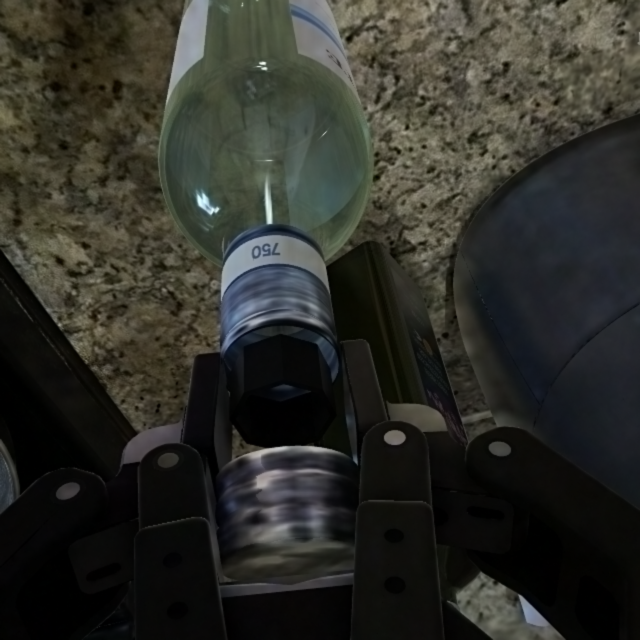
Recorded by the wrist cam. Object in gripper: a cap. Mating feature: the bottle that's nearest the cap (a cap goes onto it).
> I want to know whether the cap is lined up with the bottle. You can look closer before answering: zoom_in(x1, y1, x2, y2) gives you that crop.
zoom_in(170, 320, 480, 630)
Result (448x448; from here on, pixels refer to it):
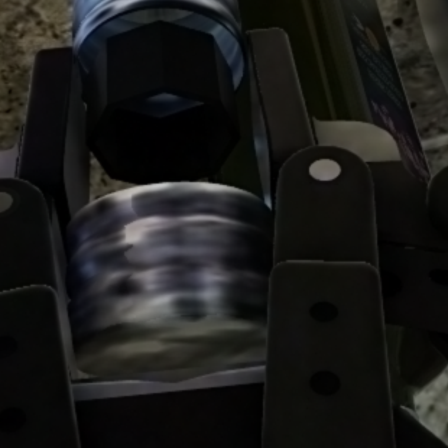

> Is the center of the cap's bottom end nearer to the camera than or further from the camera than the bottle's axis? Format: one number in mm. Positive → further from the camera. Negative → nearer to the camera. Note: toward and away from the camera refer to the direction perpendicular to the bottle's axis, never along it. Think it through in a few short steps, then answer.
Leading end at [170, 224], bottle at [164, 140]
Gap along the axis ≈ 18.1 mm
Pushed straight on, it lands at [164, 129]
Its miss has a component of 10.8 px nearer to the camera
Scale that way ≈ 4.31 px/mm
Offset = 10.8 / 4.31 = 2.5 mm
Answer: -2.5

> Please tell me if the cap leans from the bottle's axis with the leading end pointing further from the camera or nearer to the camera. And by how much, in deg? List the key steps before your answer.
If it were straight, the cap would be seen about 53° from end-on
It's seen about 68° from end-on
Its rear end leans 68 - 53 = 15° further from the camera, so its leading end points nearer to the camera
Answer: 15 deg nearer

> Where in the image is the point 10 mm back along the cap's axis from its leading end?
[174, 293]

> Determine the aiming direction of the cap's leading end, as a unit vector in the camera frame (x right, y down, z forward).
[-0.08, -0.82, 0.56]

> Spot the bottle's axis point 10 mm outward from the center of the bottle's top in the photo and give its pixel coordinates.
[167, 190]

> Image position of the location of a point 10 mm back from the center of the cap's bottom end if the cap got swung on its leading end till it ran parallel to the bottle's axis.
[174, 284]
